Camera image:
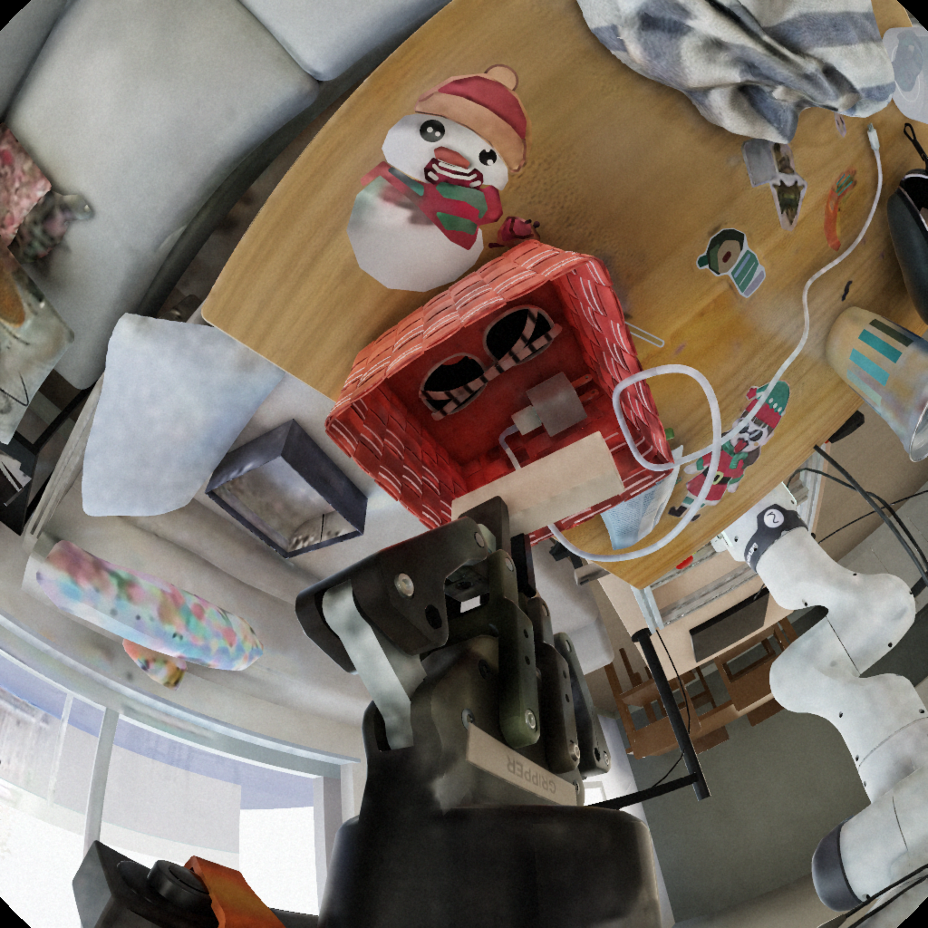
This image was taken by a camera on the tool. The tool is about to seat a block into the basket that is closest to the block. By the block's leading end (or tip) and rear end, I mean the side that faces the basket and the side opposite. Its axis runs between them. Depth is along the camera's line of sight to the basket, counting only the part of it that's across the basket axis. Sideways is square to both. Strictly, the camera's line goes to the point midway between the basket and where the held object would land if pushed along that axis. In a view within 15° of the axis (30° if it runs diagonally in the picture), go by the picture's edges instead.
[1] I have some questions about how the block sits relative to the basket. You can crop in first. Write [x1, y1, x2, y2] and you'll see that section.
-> [180, 170, 720, 710]
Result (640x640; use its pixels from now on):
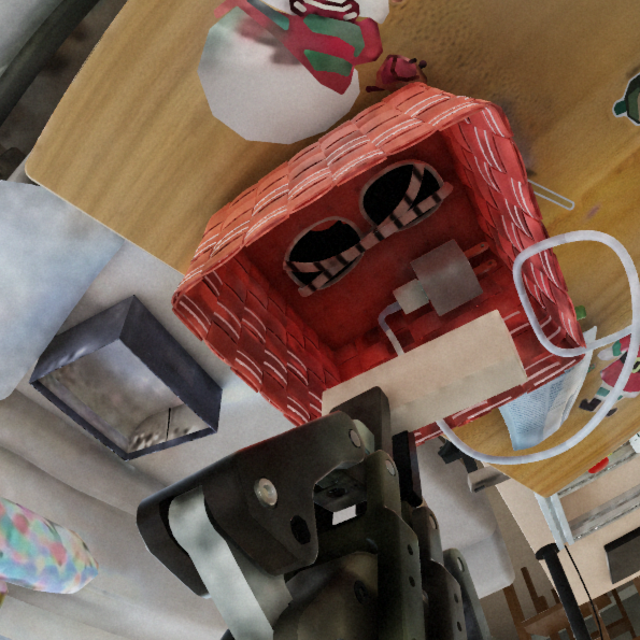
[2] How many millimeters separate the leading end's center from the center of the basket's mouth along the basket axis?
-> 16.2 mm
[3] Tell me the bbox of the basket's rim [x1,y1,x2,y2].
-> [172, 99, 576, 465]
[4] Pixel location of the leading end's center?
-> (414, 364)
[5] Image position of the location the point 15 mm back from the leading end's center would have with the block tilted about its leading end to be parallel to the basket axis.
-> (424, 391)
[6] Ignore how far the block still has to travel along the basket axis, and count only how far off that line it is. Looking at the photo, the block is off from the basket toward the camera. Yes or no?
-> No
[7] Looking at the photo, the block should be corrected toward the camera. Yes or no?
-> Yes
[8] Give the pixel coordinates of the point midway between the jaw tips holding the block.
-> (371, 422)
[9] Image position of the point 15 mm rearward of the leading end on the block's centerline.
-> (419, 392)
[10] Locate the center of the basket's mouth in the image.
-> (404, 320)
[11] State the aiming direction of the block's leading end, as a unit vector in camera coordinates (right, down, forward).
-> [-0.01, -0.65, 0.76]
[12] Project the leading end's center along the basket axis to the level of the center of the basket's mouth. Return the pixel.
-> (404, 338)
